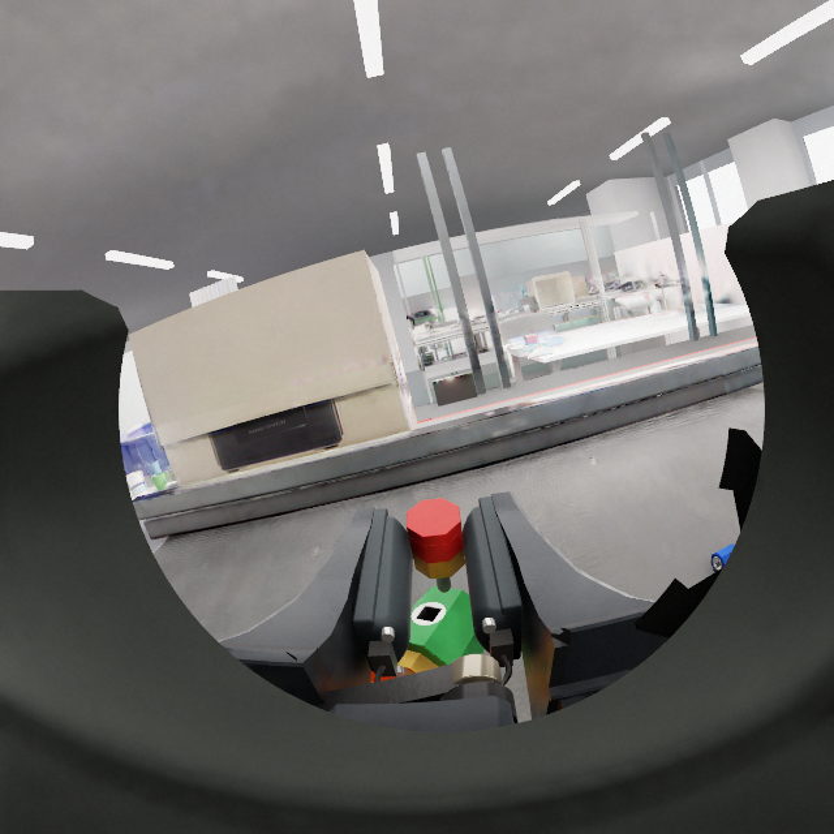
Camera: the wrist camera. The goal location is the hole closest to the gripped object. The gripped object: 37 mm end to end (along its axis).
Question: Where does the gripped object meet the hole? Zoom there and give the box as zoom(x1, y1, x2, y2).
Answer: zoom(380, 510, 530, 660)
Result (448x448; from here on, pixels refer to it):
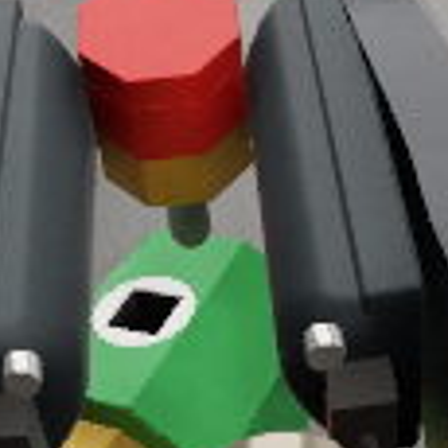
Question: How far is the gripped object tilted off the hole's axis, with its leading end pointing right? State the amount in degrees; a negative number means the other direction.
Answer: -3.3
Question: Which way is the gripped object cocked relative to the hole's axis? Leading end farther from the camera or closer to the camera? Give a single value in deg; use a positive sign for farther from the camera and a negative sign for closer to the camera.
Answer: 17.2
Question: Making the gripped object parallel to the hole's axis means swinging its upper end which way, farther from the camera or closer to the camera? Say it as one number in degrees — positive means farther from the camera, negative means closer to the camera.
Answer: 17.2
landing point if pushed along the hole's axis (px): (209, 298)
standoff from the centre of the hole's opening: 10 mm
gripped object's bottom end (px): (191, 237)
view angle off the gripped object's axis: 36.3 degrees
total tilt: 17.5 degrees
